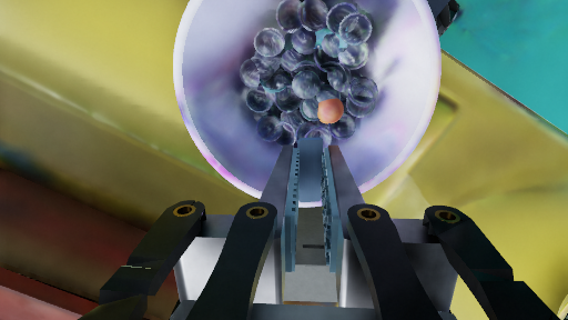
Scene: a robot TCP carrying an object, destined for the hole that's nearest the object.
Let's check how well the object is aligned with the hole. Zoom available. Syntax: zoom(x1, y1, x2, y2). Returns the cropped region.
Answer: zoom(190, 80, 410, 300)
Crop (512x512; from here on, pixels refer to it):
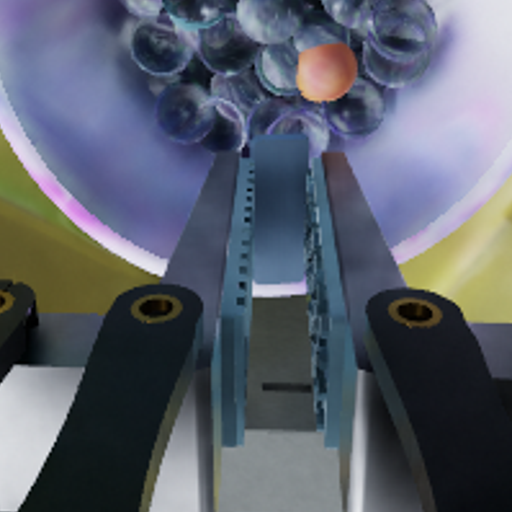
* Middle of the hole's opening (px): (286, 387)
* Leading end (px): (278, 283)
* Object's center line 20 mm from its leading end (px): (279, 200)
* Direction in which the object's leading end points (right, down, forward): [0.02, 0.91, 0.42]
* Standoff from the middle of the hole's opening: 35 mm
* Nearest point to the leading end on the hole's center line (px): (293, 267)
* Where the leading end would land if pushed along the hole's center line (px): (273, 406)
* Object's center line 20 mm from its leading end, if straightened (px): (281, 200)
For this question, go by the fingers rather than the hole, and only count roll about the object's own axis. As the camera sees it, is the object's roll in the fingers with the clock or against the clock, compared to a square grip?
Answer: against the clock
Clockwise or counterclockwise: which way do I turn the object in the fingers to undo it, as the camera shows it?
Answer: clockwise
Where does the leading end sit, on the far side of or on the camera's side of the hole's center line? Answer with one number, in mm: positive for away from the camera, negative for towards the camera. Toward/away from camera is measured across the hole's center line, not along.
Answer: -7
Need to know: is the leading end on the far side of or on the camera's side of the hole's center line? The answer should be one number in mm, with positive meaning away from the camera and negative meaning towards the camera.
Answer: -7
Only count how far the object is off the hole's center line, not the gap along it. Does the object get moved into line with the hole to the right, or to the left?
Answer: right
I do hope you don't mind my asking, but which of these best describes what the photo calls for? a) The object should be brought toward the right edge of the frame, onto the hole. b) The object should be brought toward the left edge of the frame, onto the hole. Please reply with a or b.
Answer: a
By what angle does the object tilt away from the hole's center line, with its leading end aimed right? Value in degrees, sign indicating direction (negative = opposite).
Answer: +1
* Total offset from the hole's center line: 8 mm
